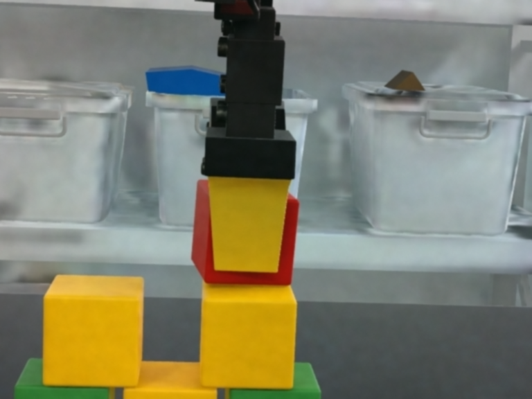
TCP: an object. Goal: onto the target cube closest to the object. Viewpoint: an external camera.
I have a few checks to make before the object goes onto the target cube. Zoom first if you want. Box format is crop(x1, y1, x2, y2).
crop(130, 190, 330, 390)
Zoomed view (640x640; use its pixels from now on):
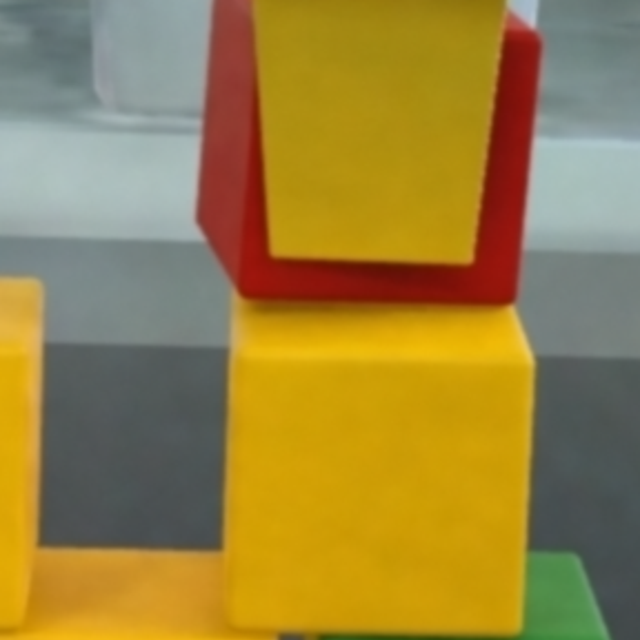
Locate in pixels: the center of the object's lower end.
[351, 266]
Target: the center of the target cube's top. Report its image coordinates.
[378, 316]
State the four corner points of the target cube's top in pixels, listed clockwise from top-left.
[231, 279], [510, 286], [537, 356], [233, 348]
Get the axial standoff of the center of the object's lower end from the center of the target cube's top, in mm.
1.7
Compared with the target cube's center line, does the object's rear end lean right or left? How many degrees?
3° right
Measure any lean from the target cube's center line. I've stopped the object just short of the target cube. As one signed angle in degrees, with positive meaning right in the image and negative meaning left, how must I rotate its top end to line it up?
-3°
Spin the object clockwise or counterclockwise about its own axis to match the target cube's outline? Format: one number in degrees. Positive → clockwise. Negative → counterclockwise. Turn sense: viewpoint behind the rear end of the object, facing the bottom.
9
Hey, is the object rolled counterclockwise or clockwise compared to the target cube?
counterclockwise
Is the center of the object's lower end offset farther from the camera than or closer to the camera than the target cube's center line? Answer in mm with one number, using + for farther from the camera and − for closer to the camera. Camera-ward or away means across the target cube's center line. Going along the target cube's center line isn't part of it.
15.5
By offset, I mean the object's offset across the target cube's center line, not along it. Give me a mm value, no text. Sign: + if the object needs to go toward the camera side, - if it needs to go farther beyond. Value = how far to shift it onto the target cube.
15.5
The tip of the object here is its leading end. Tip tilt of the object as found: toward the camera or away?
As found, the tip is tilted 3° away from the camera.
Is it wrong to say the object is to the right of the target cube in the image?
Yes
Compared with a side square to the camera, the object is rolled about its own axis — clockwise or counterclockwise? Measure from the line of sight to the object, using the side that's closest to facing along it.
counterclockwise
